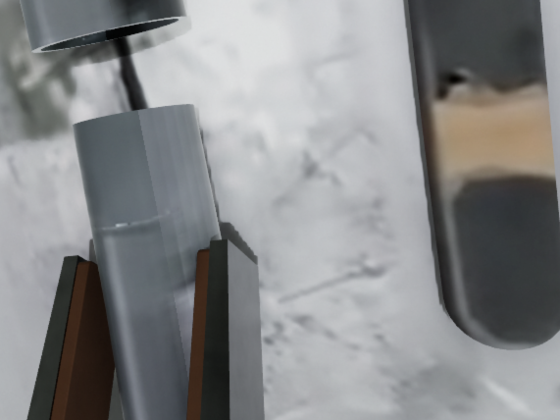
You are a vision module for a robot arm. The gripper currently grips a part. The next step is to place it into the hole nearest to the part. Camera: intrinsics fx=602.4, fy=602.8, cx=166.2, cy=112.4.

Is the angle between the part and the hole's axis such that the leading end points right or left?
right
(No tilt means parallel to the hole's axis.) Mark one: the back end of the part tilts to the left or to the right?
left
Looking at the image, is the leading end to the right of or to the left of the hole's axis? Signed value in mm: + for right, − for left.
0.9
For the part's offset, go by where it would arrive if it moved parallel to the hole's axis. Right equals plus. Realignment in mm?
-0.9 mm
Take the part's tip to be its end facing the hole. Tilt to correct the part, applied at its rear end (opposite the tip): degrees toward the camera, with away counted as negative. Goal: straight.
-8°
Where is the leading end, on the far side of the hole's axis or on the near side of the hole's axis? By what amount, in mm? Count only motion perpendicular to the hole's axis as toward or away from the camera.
Unclear from this view: probably between 1.0 mm to the far side and 13.0 mm to the far side. I'd look again from closer, or from another side.
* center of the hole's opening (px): (109, 33)
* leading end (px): (133, 115)
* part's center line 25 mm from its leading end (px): (152, 229)
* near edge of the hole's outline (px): (108, 27)
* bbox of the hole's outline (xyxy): [40, 15, 178, 49]
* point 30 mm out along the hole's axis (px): (142, 172)
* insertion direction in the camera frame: [-0.23, -0.97, -0.08]
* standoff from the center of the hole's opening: 18.1 mm
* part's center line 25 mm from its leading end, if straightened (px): (159, 224)
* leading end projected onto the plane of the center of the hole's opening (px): (114, 33)
